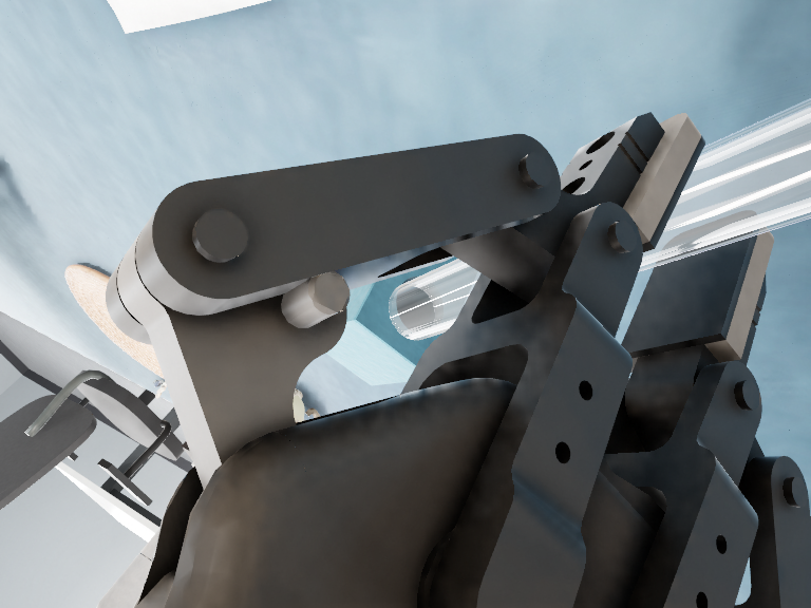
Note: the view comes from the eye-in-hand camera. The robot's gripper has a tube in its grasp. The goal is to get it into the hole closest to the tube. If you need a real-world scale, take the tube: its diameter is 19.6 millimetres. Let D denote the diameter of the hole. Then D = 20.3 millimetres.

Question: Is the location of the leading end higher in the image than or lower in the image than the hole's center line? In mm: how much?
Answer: lower, 1 mm
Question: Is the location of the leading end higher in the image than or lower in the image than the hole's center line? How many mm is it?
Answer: lower, 1 mm
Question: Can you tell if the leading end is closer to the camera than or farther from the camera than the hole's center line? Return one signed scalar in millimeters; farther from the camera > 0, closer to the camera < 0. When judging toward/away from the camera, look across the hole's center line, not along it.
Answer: -5
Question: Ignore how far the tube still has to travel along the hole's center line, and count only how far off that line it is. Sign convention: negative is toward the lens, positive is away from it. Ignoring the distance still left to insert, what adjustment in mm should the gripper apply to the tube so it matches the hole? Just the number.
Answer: 5
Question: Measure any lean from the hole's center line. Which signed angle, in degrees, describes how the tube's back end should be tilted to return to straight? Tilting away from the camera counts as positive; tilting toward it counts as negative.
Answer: +2°
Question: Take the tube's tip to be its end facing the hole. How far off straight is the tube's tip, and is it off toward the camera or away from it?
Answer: 2°, away from the camera
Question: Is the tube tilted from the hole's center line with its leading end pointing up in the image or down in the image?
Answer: down
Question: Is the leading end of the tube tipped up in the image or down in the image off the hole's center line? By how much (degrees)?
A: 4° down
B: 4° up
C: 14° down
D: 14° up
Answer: A
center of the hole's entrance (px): (420, 305)
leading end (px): (413, 311)
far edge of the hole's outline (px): (442, 299)
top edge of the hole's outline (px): (413, 276)
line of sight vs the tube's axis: 36°
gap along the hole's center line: 2 mm
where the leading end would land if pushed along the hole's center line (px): (409, 312)
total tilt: 4°
